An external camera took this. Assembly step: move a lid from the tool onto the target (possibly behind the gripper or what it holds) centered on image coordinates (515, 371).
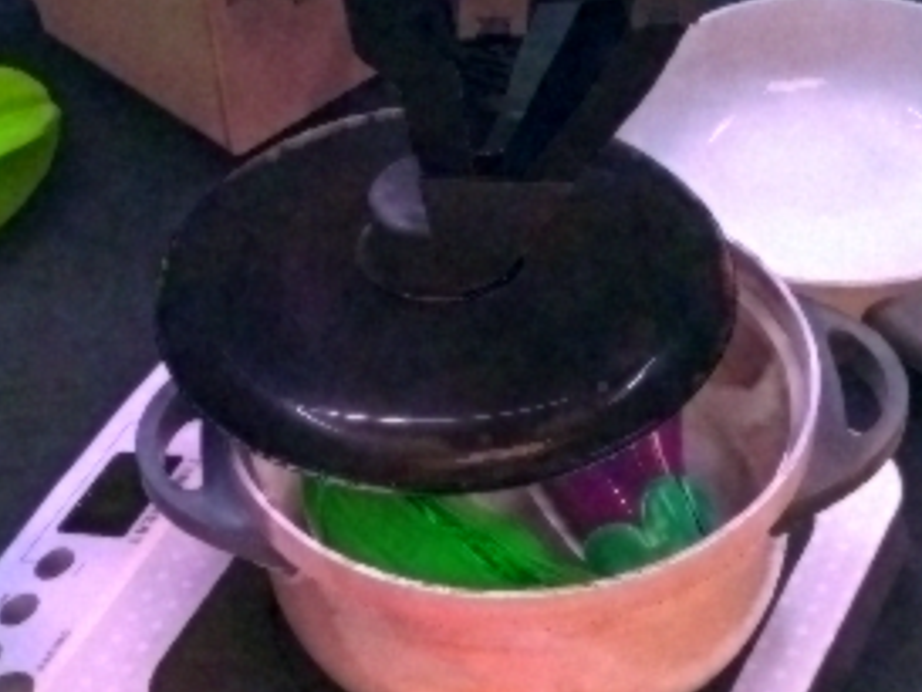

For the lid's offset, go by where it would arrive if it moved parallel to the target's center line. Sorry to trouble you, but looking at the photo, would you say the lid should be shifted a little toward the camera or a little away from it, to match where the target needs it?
toward
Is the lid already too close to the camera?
No
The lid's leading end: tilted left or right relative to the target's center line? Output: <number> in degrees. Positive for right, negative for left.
-2
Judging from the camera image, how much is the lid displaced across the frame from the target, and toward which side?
13.0 mm toward the left
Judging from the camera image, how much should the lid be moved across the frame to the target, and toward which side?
13.0 mm toward the right
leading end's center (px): [444, 295]
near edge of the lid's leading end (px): [454, 497]
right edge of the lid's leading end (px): [731, 281]
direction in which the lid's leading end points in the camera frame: [0.05, 0.66, 0.75]
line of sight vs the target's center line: 47 deg
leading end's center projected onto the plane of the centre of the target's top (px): [444, 306]
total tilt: 2 deg
